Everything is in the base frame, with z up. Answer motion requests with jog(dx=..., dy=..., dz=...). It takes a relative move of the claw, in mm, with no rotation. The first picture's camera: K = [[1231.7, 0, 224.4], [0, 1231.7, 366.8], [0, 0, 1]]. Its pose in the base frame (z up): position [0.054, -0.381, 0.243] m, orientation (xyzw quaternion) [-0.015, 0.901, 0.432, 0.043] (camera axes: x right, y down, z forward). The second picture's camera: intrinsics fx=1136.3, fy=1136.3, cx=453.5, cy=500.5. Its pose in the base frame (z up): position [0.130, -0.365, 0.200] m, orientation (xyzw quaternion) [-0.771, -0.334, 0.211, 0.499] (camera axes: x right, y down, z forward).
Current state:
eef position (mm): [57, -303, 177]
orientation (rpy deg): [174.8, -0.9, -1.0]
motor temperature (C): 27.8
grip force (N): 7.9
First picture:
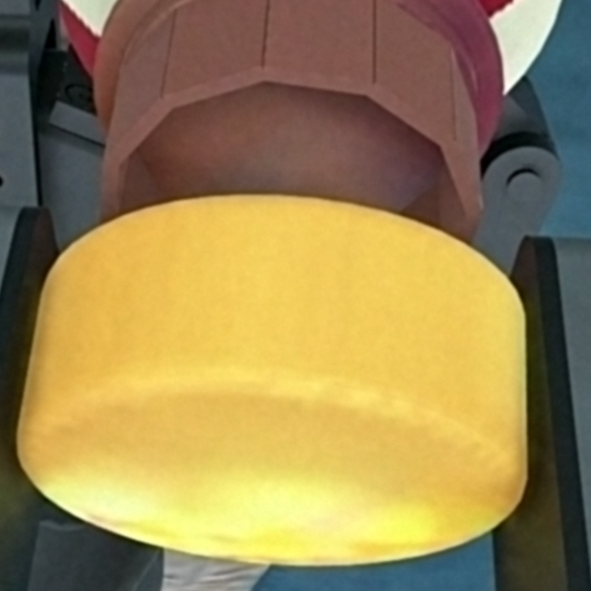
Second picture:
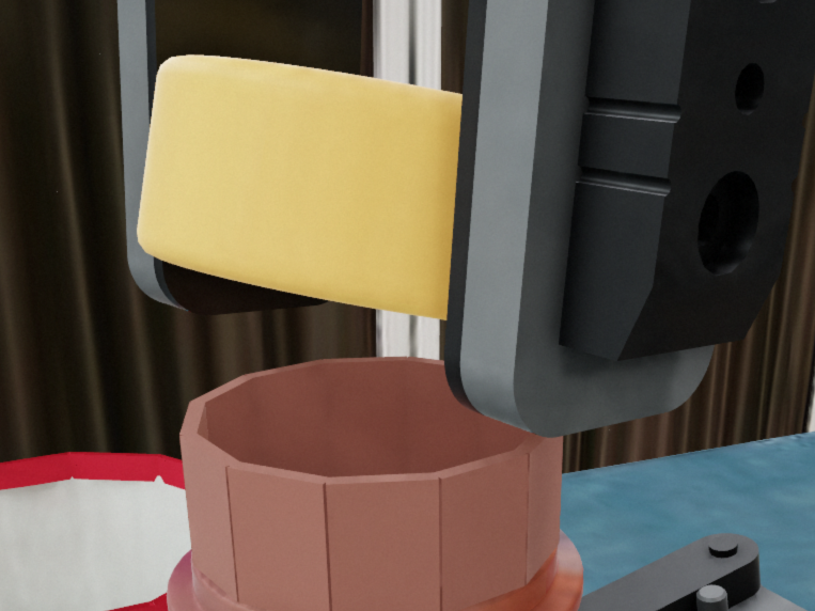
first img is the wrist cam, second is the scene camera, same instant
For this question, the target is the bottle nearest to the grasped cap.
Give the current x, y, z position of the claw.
[57, -303, 177]

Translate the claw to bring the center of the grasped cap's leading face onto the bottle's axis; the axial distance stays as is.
jog(dx=1, dy=0, dz=0)

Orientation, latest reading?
[174.8, -0.9, -1.0]
